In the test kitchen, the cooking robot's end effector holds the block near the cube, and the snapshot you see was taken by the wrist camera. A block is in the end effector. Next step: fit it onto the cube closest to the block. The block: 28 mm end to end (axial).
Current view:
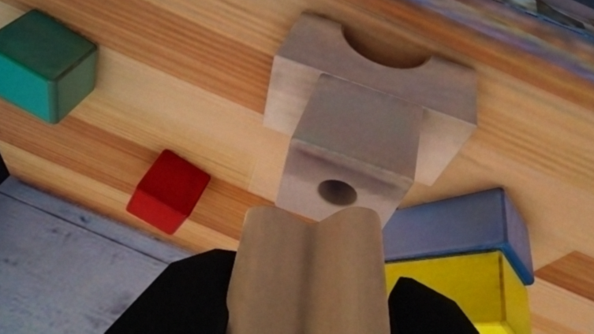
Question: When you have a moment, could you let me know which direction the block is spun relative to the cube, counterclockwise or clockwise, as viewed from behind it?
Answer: Counterclockwise

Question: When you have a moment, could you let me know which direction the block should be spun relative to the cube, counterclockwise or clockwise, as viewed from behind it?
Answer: Clockwise

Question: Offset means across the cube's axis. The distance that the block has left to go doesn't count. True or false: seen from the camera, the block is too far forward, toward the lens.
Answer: True

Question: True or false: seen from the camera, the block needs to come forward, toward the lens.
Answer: False

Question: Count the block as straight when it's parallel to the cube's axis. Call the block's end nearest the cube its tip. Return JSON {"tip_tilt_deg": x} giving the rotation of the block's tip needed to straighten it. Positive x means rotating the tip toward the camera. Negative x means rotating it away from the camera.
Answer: {"tip_tilt_deg": 5.6}

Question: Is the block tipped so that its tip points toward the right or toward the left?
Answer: Its tip points toward the left.

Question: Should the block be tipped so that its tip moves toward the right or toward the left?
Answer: Its tip should move toward the right.

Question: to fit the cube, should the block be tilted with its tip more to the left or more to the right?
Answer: right
